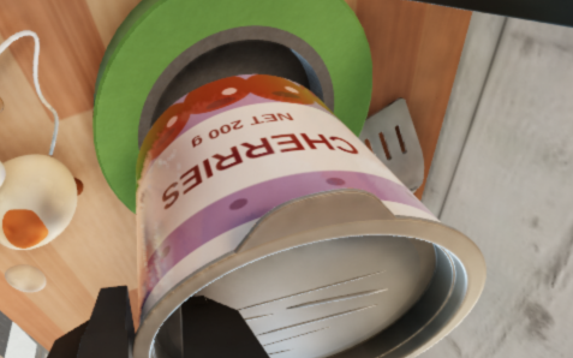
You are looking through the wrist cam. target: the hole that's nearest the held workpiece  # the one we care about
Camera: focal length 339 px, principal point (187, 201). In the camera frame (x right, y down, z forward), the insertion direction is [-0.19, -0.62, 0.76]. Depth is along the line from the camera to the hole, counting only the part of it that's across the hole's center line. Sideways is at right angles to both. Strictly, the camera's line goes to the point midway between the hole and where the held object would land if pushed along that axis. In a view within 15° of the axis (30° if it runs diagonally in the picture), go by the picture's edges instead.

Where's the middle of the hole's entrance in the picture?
(238, 136)

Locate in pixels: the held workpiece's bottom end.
(237, 175)

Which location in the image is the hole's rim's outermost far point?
(270, 191)

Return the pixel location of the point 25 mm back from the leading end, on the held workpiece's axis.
(260, 232)

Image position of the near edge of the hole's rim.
(194, 59)

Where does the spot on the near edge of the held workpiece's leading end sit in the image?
(185, 94)

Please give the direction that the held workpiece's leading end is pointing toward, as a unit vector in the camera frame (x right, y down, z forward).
[-0.12, -0.65, 0.75]

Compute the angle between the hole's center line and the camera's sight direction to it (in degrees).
34.1°

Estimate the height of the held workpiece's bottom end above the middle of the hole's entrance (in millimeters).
24 mm

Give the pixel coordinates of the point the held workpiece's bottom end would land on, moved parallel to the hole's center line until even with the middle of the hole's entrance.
(217, 138)

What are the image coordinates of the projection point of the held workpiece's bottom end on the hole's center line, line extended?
(262, 171)

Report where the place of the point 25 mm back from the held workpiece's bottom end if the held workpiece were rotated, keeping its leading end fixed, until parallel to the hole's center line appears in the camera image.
(267, 229)

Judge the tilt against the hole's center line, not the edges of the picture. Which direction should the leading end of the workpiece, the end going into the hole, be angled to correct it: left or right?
left

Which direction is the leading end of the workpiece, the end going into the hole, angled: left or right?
right

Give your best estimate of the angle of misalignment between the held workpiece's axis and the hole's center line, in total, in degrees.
4.6°
